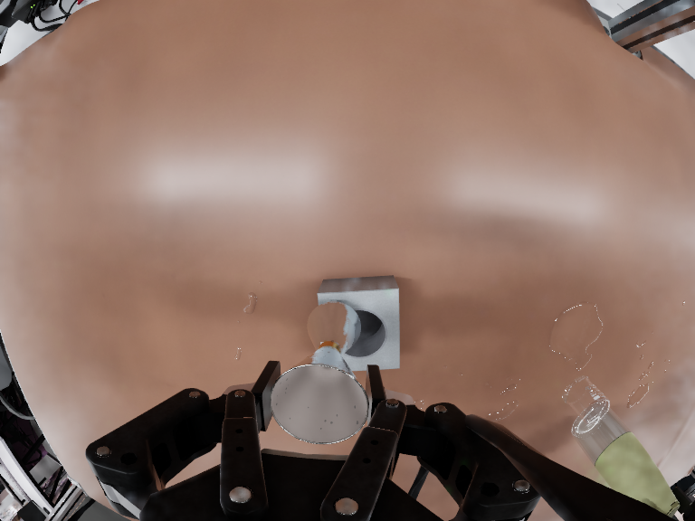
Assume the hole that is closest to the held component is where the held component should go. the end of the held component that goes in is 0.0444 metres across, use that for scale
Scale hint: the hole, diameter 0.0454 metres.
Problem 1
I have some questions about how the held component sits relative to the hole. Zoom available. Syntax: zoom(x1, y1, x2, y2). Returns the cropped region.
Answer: zoom(190, 220, 430, 460)
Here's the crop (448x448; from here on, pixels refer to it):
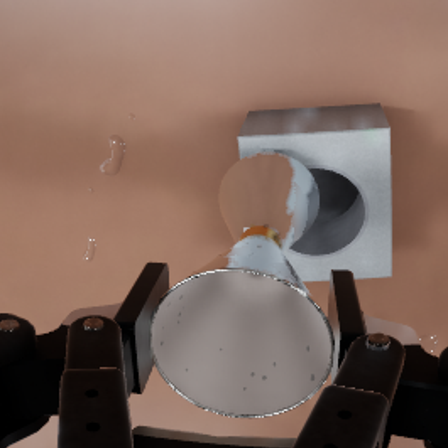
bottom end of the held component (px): (268, 200)
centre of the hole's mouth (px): (316, 213)
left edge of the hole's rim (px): (267, 208)
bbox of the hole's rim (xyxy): [267, 168, 365, 255]
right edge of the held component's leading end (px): (319, 205)
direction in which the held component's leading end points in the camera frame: [0.02, -0.12, 0.99]
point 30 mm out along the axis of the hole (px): (315, 245)
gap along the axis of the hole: 10 mm
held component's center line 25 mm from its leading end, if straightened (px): (263, 226)
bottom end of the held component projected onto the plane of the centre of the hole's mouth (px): (270, 191)
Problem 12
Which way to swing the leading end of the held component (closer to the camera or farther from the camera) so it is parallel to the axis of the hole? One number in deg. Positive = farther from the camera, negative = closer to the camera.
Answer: -5.5
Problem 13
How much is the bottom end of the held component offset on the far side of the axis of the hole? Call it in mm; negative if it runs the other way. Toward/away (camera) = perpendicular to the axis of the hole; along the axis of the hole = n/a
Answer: -9
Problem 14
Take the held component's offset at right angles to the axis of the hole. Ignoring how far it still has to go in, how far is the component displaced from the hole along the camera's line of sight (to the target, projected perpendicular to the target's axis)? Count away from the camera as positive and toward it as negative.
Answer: -9 mm
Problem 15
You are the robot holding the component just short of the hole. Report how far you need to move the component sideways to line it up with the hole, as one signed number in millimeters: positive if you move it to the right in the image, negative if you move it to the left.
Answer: +22 mm
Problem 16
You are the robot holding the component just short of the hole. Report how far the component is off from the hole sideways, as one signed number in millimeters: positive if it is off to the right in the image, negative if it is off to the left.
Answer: -22 mm
